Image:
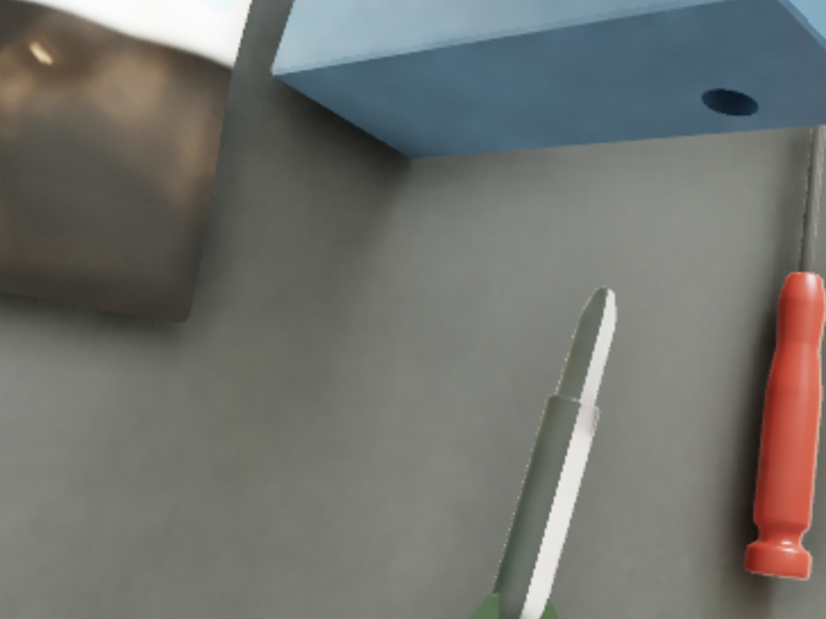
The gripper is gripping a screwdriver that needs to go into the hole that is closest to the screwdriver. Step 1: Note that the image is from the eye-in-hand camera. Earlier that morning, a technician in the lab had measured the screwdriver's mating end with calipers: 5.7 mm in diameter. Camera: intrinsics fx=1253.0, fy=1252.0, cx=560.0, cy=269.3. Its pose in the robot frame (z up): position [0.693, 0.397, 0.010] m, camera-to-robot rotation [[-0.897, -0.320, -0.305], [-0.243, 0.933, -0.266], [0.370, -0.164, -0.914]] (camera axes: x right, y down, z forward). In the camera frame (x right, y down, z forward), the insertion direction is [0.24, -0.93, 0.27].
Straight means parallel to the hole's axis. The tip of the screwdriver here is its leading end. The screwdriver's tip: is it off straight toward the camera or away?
Toward, by 4°.

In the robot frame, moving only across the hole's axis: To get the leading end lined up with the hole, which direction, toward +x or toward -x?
-x

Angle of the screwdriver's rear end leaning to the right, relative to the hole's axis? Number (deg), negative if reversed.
-2

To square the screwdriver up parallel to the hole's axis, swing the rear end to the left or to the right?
right

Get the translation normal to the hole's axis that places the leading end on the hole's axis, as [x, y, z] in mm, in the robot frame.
[-7.1, 0.0, 4.7]

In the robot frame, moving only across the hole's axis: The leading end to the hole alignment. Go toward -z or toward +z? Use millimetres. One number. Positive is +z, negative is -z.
4.7

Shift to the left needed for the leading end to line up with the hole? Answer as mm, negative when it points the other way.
-8.4

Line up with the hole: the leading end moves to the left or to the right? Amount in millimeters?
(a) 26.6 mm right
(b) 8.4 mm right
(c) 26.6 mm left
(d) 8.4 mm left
b

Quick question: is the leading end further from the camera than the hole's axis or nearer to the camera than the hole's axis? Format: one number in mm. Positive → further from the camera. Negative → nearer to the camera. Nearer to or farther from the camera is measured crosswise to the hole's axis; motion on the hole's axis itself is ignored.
1.6

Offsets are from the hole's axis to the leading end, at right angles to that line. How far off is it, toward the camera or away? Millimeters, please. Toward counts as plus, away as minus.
-1.6 mm
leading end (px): (606, 288)
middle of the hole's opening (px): (729, 102)
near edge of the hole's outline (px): (733, 90)
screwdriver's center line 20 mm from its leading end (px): (554, 470)
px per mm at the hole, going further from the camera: 3.8
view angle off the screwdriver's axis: 79°
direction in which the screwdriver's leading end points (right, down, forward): [0.28, -0.94, 0.20]
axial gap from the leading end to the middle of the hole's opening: 23.6 mm
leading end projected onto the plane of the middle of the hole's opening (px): (655, 92)
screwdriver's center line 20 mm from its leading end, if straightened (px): (560, 471)
